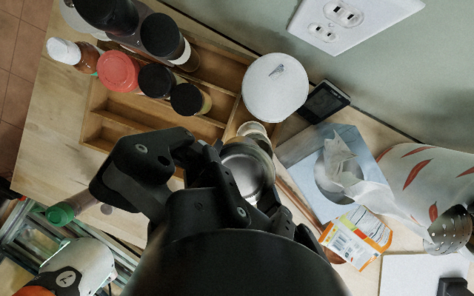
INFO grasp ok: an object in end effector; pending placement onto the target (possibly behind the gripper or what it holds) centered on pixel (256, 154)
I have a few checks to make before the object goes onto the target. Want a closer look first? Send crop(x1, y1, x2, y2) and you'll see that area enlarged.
crop(160, 100, 290, 230)
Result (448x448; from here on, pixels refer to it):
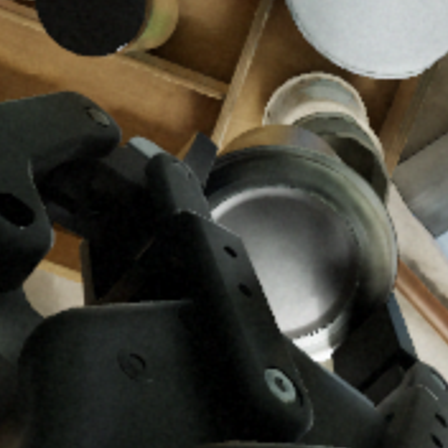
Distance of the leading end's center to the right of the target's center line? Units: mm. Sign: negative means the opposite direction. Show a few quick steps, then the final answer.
Leading end at (276, 190), target at (331, 188)
Gap along the axis ≈ 6.9 mm
Pushed straight on, it lands at (276, 185)
Its miss has a component of 55.0 px to the left
Scale that way ≈ 2.78 px/mm
Offset = 55.0 / 2.78 = 19.8 mm
So: -19.8
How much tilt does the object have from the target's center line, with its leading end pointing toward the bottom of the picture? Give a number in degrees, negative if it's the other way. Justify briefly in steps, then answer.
Leading end at (276, 190)
50 mm back along its center line: (274, 251)
If it were straight, that would be at (273, 236)
The difference has a component of 14.9 px toward the bottom of the picture
At about 3.47 px/mm, that's 14.9 / 3.47 = 4.3 mm
Its rear end leans asin(4.3 / 50) = 5° that way, so its leading end points toward the top of the picture
So: -5
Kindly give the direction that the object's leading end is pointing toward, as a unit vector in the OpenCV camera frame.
[0.03, -0.30, 0.95]
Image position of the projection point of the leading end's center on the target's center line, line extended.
(333, 193)
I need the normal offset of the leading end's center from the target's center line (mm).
19.8 mm
